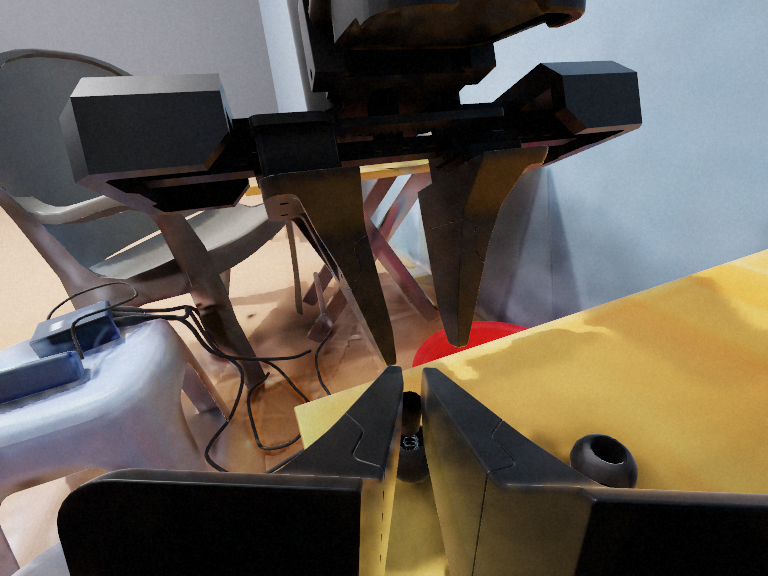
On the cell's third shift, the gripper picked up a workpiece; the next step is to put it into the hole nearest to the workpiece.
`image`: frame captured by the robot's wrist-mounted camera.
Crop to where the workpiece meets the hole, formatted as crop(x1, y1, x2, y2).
crop(370, 370, 470, 470)
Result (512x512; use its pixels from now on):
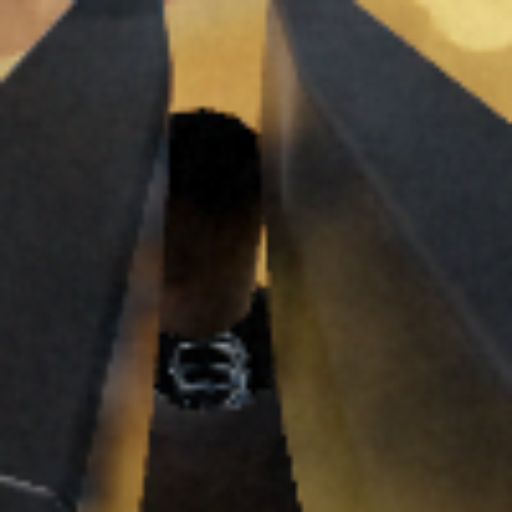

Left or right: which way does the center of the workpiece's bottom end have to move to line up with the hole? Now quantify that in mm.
right, 0.8 mm

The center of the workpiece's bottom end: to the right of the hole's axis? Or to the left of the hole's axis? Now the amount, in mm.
left, 0.8 mm

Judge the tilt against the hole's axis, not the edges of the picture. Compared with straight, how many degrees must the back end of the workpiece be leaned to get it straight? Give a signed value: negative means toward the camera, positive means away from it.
+5°

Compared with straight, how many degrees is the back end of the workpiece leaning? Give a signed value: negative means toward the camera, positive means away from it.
-5°

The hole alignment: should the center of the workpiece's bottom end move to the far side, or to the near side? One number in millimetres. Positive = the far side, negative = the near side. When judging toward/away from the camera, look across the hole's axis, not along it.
-1.8
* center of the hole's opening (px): [207, 342]
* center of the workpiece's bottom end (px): [191, 288]
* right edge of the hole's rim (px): [282, 340]
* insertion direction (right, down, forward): [0.06, 0.88, 0.47]
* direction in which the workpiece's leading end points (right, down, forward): [-0.03, 0.83, 0.55]
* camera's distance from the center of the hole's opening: 12.3 cm
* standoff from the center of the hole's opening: 2.7 mm
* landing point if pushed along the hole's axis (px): [193, 318]
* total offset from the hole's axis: 2.0 mm
